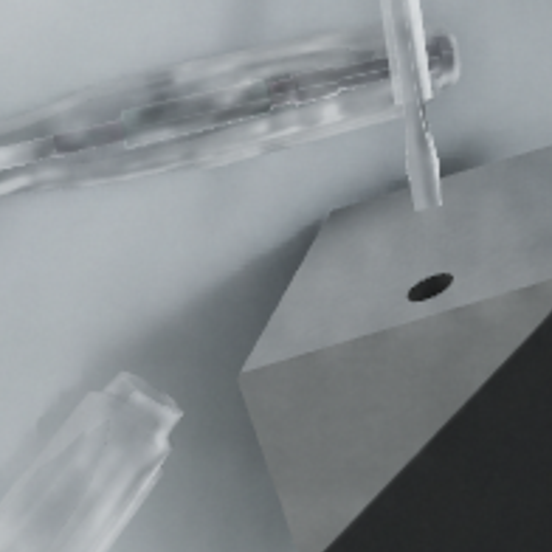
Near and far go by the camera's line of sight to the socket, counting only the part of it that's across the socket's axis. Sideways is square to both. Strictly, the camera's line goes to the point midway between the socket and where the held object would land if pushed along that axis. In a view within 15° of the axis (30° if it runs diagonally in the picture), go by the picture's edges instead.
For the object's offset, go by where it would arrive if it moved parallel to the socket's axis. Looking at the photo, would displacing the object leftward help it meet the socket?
Yes
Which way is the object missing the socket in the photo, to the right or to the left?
It's missing it to the right.
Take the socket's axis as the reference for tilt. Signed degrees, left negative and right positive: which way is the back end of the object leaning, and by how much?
+10°
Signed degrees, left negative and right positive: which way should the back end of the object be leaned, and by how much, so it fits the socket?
-10°
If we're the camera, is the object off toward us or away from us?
away from us
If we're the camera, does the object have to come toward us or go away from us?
toward us
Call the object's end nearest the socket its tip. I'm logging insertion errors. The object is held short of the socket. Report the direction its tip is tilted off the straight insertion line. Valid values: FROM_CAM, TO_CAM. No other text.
TO_CAM
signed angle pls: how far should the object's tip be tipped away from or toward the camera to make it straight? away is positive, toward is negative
+17°
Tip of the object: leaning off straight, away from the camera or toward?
Toward
